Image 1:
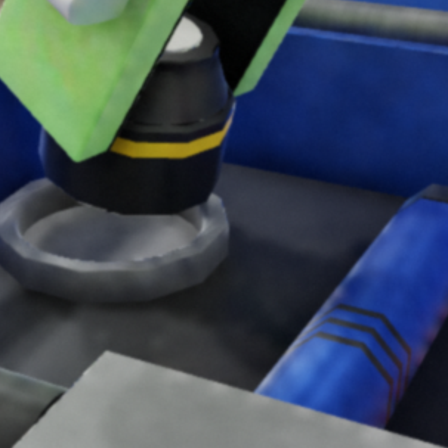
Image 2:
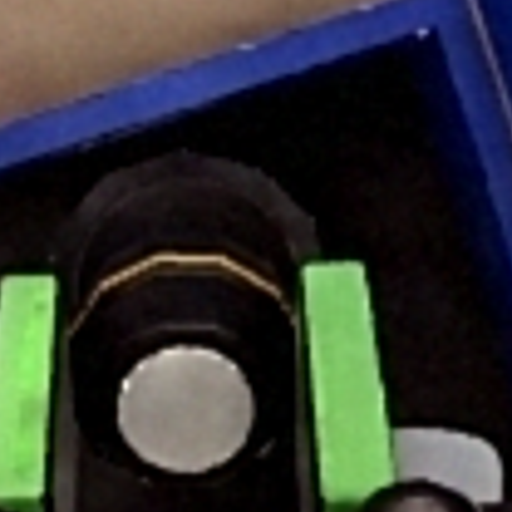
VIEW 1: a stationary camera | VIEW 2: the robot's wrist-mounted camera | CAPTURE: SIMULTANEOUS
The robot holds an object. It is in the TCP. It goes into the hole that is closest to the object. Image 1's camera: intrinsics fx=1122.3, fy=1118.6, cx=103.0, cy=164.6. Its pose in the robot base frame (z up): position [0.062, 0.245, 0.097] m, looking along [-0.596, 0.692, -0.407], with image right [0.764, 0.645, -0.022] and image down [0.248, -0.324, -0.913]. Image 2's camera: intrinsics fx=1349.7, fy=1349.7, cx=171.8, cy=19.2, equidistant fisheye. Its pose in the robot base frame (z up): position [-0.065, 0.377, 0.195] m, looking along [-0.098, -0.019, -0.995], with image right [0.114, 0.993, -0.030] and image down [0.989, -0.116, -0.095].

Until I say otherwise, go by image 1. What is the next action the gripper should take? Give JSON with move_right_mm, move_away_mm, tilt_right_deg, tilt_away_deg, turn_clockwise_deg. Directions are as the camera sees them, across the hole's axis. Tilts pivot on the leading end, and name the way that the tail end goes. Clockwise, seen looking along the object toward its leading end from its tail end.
{"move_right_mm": -3.0, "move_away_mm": 3.1, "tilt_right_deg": -9, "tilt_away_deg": 8, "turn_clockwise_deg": 0}
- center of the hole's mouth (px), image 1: (110, 214)
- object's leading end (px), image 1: (128, 168)
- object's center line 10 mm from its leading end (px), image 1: (137, 114)
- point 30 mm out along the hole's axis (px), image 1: (106, 40)
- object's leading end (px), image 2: (186, 336)
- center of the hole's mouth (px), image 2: (187, 294)
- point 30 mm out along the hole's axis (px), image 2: (182, 323)
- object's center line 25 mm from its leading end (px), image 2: (185, 412)
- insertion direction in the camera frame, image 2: [0.03, 0.10, 1.00]
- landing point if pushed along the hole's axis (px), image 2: (187, 326)
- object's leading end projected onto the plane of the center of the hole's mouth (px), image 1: (128, 222)
